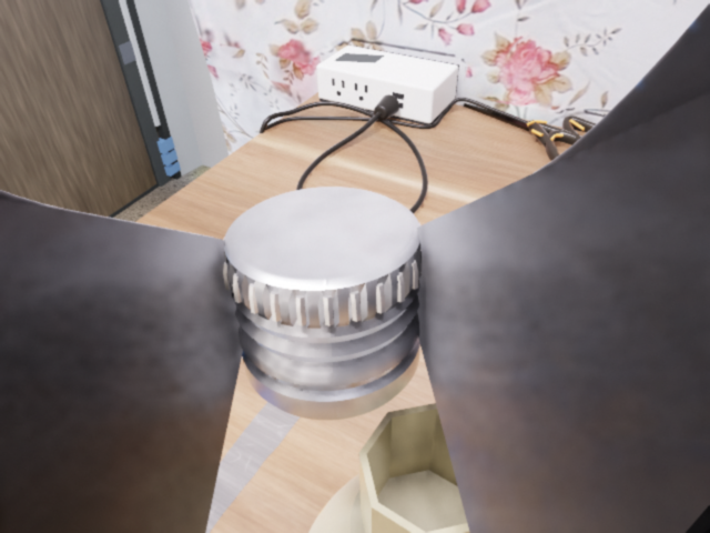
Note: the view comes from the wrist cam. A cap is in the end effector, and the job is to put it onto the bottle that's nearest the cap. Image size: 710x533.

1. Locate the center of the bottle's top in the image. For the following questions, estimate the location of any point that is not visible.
[432, 465]

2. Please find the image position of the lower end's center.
[332, 355]

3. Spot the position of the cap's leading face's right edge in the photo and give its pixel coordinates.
[418, 356]

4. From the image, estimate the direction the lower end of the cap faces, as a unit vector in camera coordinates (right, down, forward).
[0.04, 0.83, 0.56]

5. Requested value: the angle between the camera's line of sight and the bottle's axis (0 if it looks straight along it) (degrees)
29

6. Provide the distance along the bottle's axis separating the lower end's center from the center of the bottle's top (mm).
14.0

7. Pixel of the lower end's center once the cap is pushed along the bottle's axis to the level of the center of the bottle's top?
[336, 398]

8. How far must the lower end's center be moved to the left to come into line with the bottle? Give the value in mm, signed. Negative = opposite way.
-19.4

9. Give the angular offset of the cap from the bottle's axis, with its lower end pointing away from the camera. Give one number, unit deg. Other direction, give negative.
-7

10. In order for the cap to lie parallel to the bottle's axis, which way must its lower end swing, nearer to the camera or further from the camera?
Further

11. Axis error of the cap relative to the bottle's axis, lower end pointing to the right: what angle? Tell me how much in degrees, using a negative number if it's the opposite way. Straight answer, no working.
+1

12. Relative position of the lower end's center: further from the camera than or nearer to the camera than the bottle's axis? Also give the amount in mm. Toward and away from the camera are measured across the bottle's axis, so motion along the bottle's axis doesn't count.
14.2 mm further

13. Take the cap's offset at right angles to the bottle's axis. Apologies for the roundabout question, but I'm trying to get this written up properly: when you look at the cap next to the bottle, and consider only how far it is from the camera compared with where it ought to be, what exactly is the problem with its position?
It's too far from the camera

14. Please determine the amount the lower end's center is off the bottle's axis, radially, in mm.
24.0
